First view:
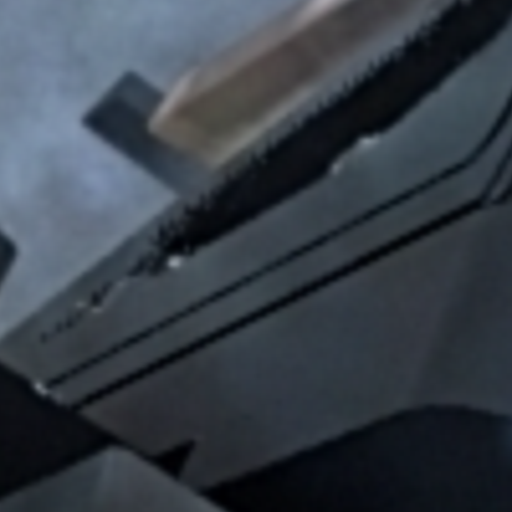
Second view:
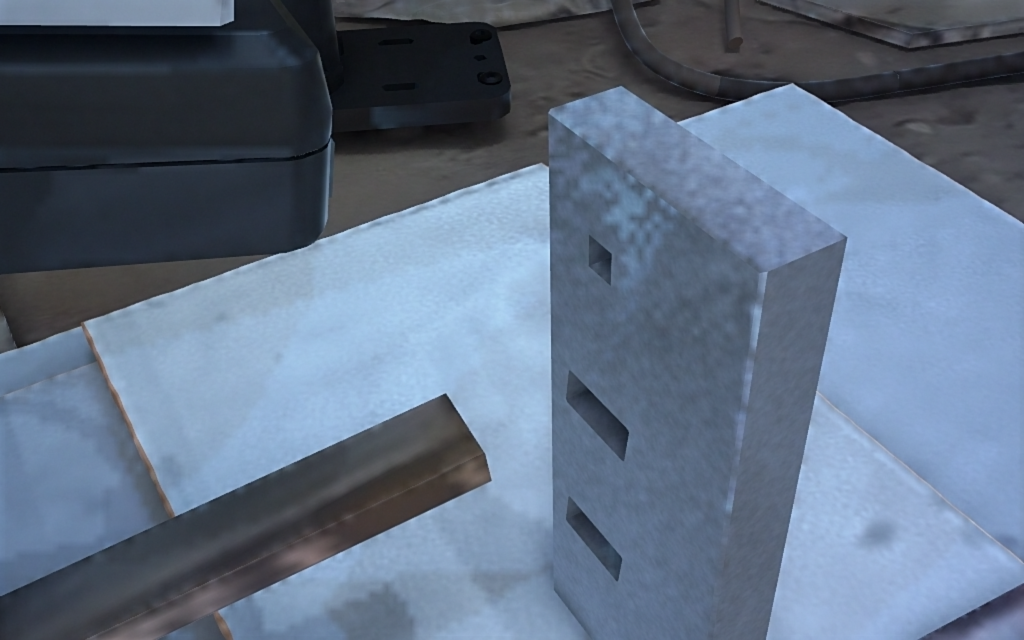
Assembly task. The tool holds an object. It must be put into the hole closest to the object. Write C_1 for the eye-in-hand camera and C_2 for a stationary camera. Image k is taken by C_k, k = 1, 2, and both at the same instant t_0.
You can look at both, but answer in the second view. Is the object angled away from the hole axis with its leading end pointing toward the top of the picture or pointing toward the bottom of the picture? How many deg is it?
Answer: 1° up
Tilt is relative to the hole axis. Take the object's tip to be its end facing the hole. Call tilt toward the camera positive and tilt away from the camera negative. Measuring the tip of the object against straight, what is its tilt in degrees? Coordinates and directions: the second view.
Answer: +13°
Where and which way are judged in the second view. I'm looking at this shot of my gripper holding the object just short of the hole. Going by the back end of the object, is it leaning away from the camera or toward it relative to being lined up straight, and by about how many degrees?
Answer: Away from the camera, 13°
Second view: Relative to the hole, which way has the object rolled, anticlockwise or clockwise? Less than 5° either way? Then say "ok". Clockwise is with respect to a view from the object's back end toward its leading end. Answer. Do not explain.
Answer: anticlockwise
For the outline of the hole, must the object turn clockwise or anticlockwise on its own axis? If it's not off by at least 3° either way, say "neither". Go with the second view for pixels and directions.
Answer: clockwise
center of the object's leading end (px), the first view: (233,148)
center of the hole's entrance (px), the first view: (170,143)
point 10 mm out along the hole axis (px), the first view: (193,123)
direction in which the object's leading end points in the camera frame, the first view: [-0.52, 0.30, 0.80]
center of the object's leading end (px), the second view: (471,434)
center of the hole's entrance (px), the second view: (596,415)
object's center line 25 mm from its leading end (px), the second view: (333,498)
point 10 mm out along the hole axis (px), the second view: (548,437)
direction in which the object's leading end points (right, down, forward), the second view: [0.90, -0.40, 0.16]
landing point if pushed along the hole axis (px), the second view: (583,384)
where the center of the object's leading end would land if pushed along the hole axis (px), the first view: (177,193)
